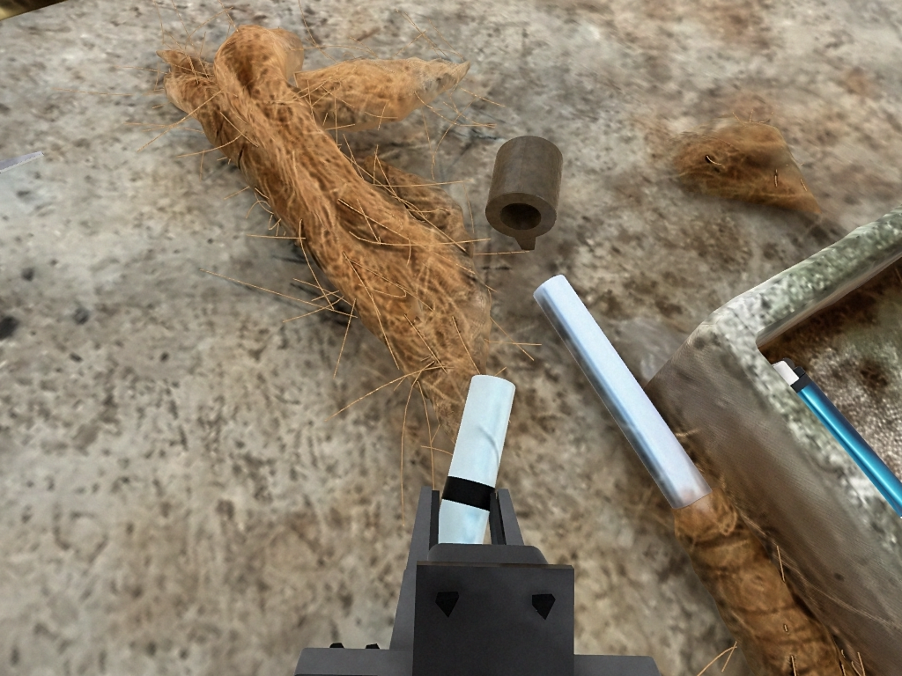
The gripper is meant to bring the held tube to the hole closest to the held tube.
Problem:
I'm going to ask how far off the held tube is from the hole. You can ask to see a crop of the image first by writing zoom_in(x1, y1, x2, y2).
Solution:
zoom_in(210, 100, 700, 590)
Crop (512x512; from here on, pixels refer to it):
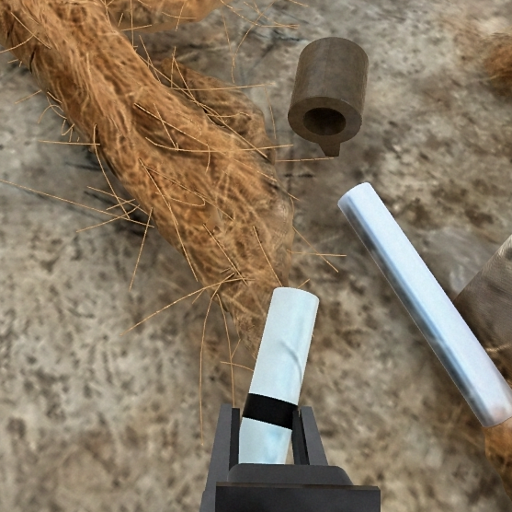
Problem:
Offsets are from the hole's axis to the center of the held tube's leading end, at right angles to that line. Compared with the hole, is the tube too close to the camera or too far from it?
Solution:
Too close
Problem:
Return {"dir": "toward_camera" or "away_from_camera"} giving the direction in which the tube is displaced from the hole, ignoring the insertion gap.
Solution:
{"dir": "toward_camera"}
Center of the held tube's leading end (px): x=296, y=295
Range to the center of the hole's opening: 25.4 cm
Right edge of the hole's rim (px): x=346, y=124
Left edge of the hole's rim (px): x=302, y=119
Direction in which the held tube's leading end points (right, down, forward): [0.24, -0.91, 0.34]
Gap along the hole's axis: 91 mm
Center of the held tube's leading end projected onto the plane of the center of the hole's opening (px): x=325, y=116
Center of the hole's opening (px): x=324, y=122
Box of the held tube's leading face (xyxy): [273, 286, 319, 303]
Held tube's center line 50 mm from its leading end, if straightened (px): x=275, y=422
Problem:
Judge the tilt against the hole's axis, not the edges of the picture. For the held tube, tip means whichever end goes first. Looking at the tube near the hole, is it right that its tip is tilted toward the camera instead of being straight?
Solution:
Yes
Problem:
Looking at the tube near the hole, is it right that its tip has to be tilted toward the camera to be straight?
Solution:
No
